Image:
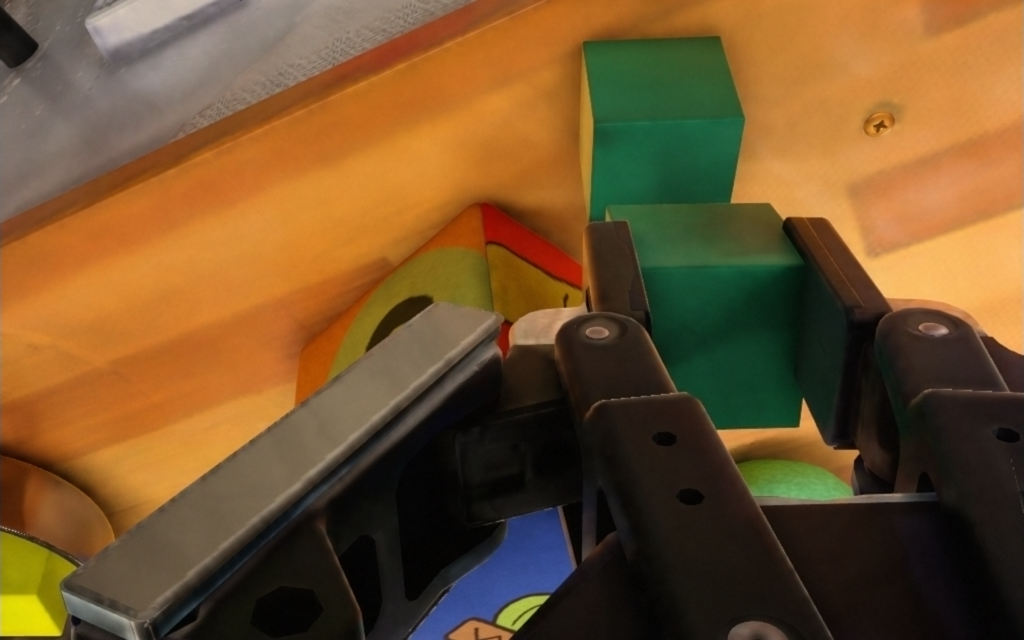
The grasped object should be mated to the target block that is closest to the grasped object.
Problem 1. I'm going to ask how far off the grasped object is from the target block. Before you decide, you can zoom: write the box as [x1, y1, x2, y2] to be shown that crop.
[360, 0, 920, 560]
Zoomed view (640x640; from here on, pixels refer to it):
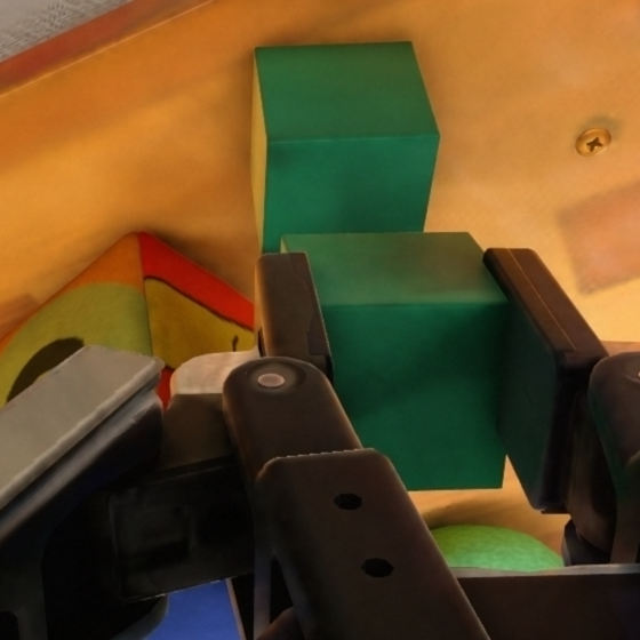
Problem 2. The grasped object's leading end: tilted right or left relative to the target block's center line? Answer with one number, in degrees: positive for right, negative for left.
-6
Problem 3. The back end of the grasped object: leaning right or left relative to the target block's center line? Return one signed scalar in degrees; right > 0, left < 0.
6
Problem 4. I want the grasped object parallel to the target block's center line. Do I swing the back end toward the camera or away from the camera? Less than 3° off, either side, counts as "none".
away
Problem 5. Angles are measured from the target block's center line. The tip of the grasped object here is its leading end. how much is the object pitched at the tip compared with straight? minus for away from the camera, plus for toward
-21°
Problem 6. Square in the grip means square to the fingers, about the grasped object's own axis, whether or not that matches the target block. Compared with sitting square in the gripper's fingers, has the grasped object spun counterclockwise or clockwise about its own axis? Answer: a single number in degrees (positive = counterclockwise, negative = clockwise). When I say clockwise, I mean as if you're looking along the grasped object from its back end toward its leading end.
-1
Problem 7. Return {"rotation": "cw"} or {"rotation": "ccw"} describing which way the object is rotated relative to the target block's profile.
{"rotation": "cw"}
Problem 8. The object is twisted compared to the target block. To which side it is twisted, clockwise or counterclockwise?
Clockwise
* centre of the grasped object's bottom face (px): (369, 319)
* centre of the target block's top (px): (346, 206)
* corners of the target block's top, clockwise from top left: (266, 141), (442, 134), (419, 265), (260, 271)
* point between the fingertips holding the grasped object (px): (391, 303)
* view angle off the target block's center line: 41°
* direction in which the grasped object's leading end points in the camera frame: [-0.03, -0.43, 0.90]
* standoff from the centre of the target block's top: 0.0283 m
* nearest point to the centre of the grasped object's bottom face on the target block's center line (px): (370, 320)
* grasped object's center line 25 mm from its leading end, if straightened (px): (394, 441)
